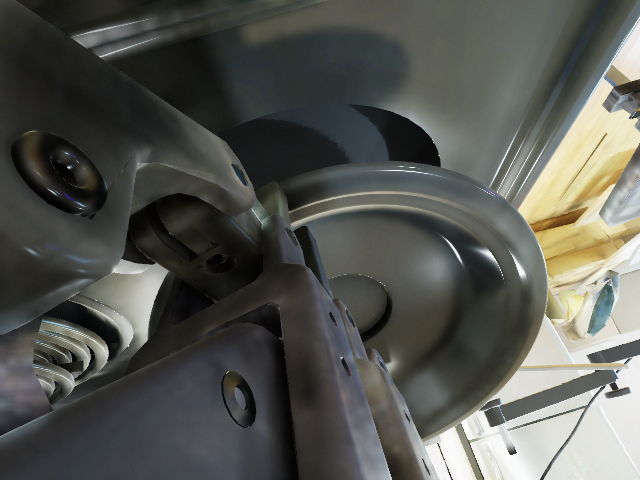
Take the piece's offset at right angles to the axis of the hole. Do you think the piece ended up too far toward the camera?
No
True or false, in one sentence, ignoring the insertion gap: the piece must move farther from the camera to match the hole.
False, it must not move farther from the camera.
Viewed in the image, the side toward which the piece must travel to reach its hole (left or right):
Left
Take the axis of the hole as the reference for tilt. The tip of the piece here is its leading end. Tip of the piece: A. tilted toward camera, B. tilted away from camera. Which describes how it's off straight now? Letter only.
B
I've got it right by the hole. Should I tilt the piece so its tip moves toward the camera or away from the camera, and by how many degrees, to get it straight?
Tip toward the camera, 27°
